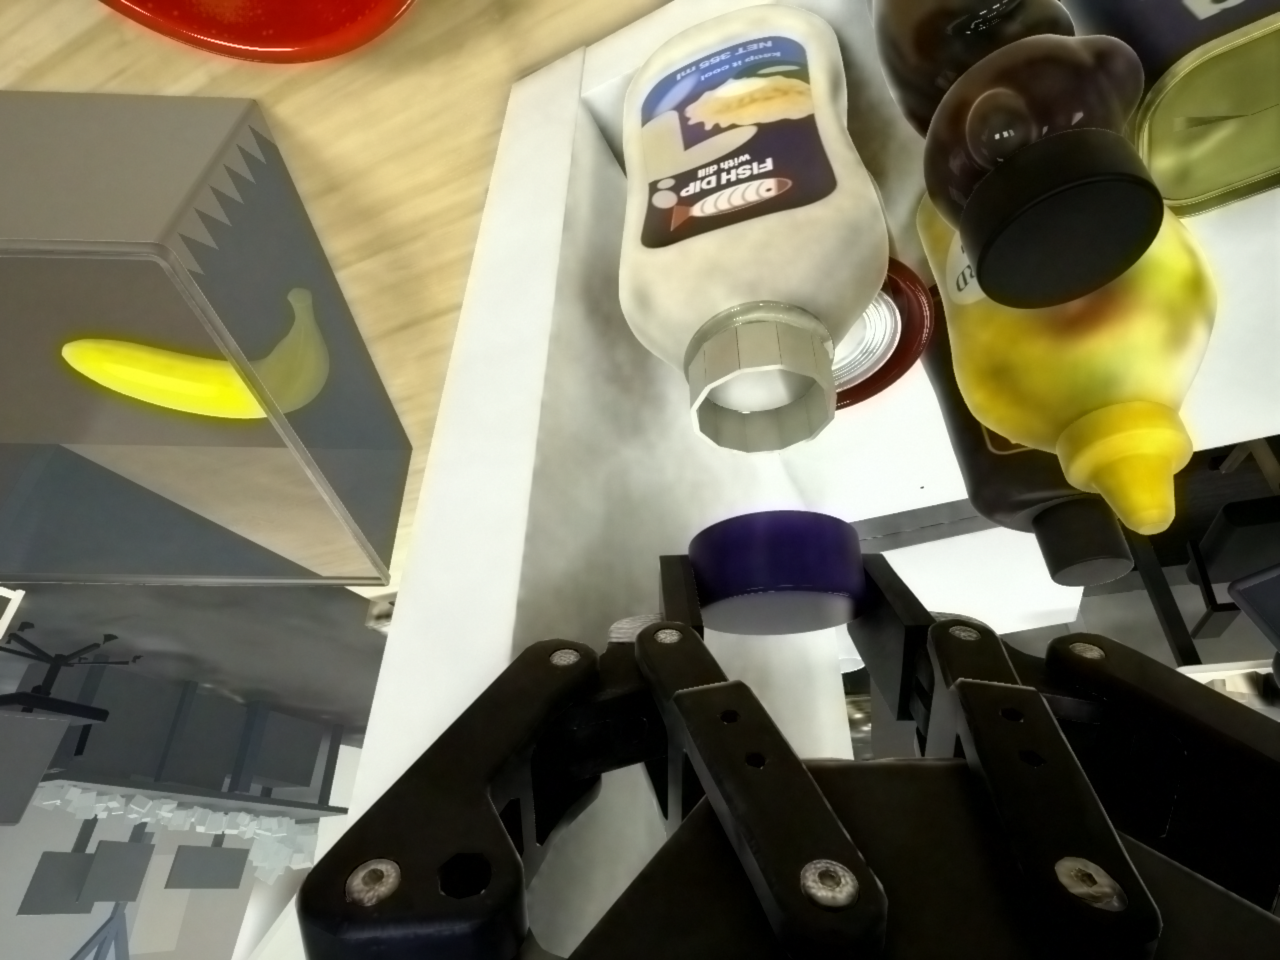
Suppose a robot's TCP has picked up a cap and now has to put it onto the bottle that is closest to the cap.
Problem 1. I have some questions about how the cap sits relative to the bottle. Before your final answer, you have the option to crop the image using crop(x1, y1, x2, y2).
crop(610, 300, 990, 680)
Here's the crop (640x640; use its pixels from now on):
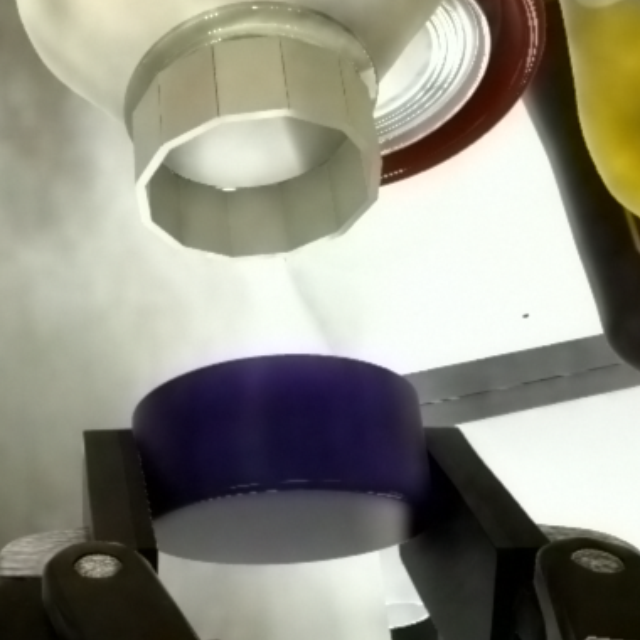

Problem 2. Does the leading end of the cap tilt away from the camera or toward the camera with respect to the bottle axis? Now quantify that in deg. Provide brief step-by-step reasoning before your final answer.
If it were straight, the cap would be seen about 63° from end-on
It's seen about 70° from end-on
Its back end leans 70 - 63 = 7° away from the camera, so its leading end points toward the camera
=> toward, 7°

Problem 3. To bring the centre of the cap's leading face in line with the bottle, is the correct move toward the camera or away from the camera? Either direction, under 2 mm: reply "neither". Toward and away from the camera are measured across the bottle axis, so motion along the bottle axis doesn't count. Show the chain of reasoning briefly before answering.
Leading end at (270, 409), bottle at (257, 192)
Gap along the axis ≈ 30.1 mm
Pushed straight on, it lands at (251, 238)
Its miss has a component of 44.9 px away from the camera
Scale that way ≈ 3.89 px/mm
Offset = 44.9 / 3.89 = 11.5 mm
=> toward
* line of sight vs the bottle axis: 53°
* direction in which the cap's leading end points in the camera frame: [-0.01, -0.90, 0.44]
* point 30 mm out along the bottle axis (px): (277, 369)
